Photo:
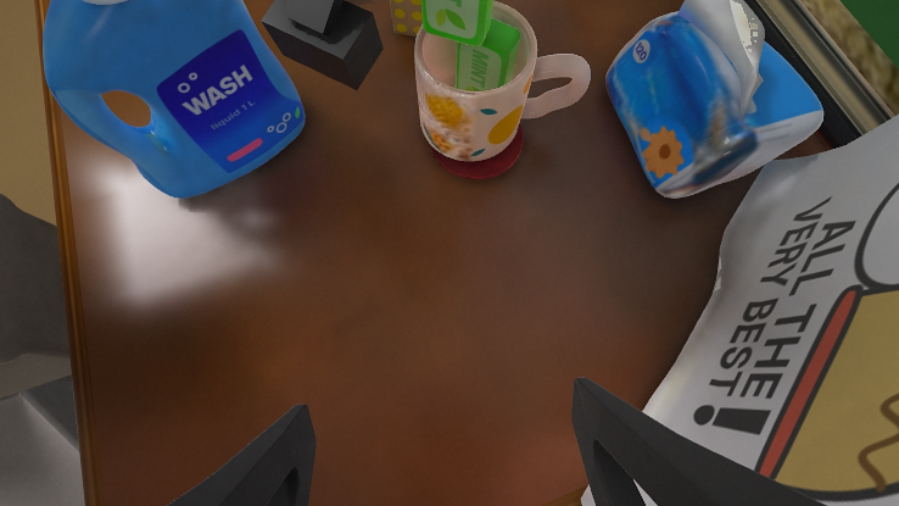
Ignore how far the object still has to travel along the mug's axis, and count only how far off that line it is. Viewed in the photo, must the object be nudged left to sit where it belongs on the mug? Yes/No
No

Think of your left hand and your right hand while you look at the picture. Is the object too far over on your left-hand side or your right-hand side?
It's too far over on the left-hand side.

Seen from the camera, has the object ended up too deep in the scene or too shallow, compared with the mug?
Too deep

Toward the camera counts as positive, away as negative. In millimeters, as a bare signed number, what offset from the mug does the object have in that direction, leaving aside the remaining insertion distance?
-7

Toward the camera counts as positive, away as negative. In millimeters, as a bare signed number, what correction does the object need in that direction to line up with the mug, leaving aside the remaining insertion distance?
7
